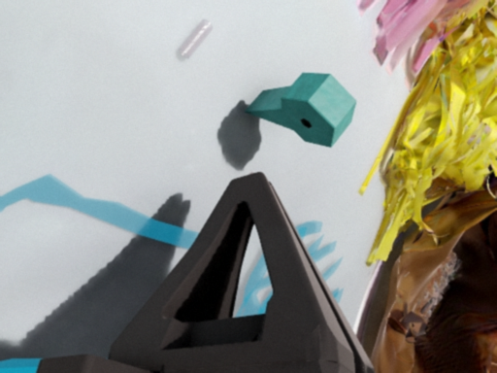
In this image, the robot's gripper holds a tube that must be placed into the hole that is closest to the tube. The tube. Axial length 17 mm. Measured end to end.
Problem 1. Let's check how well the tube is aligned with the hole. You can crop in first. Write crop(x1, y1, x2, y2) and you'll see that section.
crop(220, 100, 330, 210)
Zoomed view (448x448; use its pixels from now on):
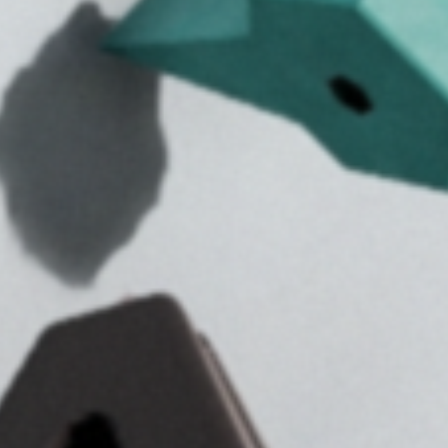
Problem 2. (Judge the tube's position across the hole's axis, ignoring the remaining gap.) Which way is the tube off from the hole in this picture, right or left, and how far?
Left, 2.4 mm
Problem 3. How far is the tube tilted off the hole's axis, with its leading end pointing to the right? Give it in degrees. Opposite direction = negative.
7
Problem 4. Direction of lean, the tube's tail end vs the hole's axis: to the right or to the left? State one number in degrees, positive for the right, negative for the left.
-7
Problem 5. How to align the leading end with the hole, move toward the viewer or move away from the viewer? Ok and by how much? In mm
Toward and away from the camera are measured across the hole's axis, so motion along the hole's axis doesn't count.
0.3 mm away
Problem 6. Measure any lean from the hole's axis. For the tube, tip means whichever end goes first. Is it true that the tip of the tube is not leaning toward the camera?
No
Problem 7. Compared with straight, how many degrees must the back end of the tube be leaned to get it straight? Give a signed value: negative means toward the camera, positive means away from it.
-12°
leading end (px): x=142, y=309
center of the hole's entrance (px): x=350, y=95
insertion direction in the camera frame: [0.62, -0.74, 0.26]
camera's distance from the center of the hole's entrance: 16.9 cm
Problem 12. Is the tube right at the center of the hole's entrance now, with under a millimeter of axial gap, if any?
no
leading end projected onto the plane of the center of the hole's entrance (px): x=333, y=79
